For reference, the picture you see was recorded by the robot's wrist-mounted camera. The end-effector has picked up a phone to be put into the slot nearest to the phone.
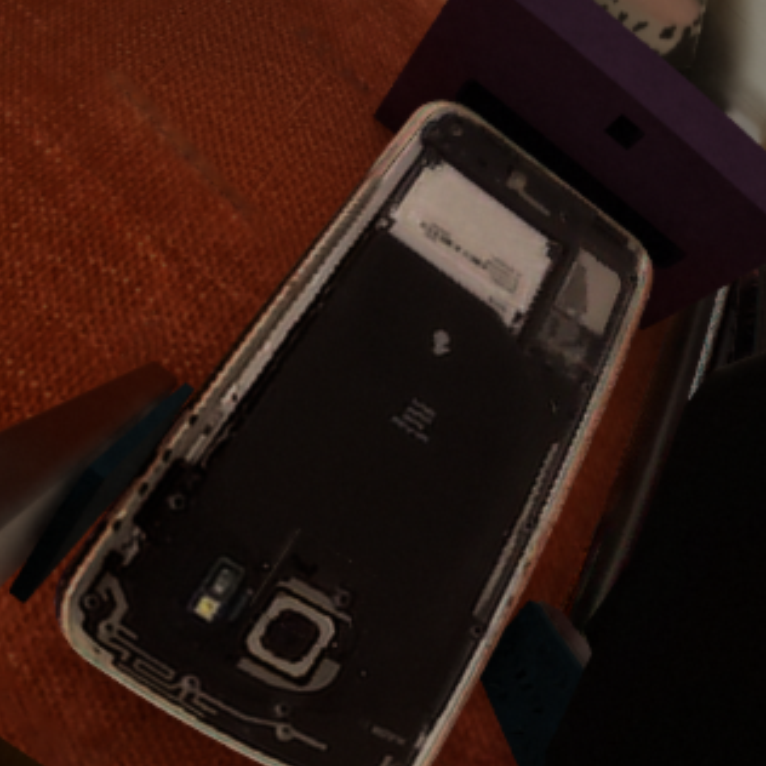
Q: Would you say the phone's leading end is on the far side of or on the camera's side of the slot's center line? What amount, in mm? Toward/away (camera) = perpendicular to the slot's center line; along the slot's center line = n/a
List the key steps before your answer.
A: Leading end at (547,180), slot at (572,178)
Gap along the axis ≈ 6.8 mm
Pushed straight in, it lands at (556,163)
Its miss has a component of 5.2 px towards the camera
Scale that way ≈ 2.79 px/mm
Offset = 5.2 / 2.79 = 1.9 mm
So: camera's side, 1.9 mm
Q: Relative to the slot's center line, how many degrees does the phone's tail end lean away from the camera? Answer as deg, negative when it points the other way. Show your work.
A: If it were straight, the phone would be seen about 46° from end-on
It's seen about 49° from end-on
Its tail end leans 49 - 46 = 3° away from the camera, so its leading end points towards the camera
So: 3
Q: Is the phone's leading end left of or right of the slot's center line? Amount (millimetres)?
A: left, 5.3 mm
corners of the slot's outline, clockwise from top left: (469,75), (688,255), (663,271), (451,99)
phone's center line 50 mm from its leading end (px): (457,340)
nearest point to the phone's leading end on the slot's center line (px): (563,195)
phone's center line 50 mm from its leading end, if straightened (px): (456,332)
